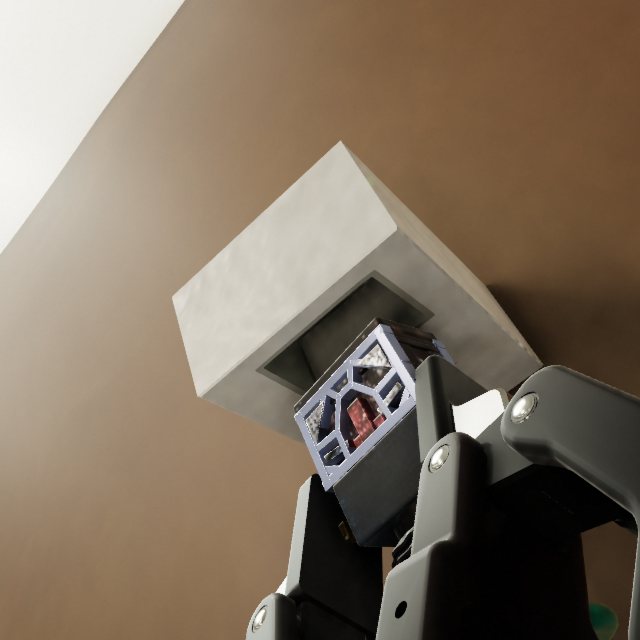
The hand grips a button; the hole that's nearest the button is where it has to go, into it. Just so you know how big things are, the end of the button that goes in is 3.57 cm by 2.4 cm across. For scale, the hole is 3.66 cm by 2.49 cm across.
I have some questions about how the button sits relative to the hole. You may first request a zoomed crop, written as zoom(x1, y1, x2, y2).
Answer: zoom(160, 180, 490, 510)
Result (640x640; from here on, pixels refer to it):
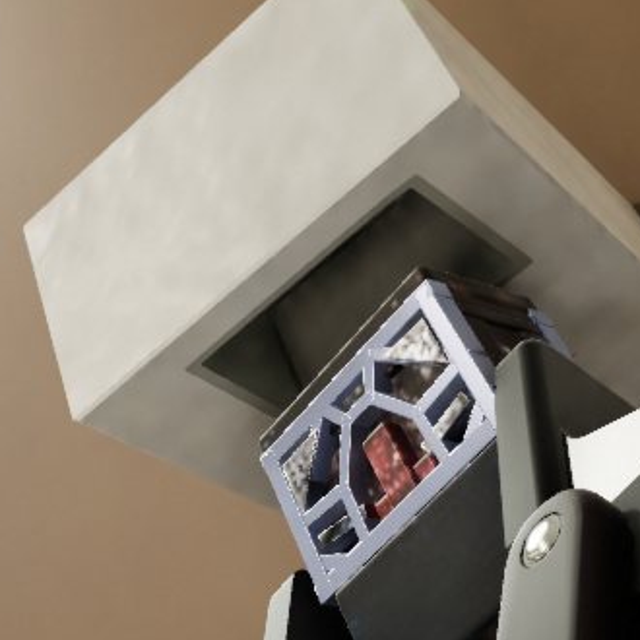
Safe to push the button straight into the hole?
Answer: Not yet. Swing the button's back end 3° to the left and 4° toward the viewer, pivoting on its leading end. Roll it 11° clockwise, as seen from its back end. Move the button 0.79 cm toward the viewer. Then guide it straight in.
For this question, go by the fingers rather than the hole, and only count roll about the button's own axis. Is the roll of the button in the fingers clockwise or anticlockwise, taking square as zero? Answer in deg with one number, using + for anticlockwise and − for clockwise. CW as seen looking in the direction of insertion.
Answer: -1
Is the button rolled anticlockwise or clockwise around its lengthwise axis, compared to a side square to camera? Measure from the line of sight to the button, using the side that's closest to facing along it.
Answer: Anticlockwise
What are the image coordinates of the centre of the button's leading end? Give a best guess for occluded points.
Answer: [391, 367]
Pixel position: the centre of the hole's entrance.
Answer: [361, 314]
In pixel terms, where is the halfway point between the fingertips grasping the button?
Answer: [456, 504]
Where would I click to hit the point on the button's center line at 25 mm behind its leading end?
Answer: [477, 520]
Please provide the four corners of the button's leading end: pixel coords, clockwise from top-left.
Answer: [422, 256], [529, 294], [364, 462], [251, 441]
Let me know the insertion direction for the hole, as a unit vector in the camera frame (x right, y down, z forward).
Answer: [-0.31, -0.67, 0.67]
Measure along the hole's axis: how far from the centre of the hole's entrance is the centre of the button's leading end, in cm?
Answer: 0.39 cm
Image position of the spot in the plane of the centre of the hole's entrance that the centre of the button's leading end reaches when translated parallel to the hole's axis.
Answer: [380, 346]
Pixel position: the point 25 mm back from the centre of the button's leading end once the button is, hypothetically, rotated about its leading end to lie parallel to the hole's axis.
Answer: [464, 518]
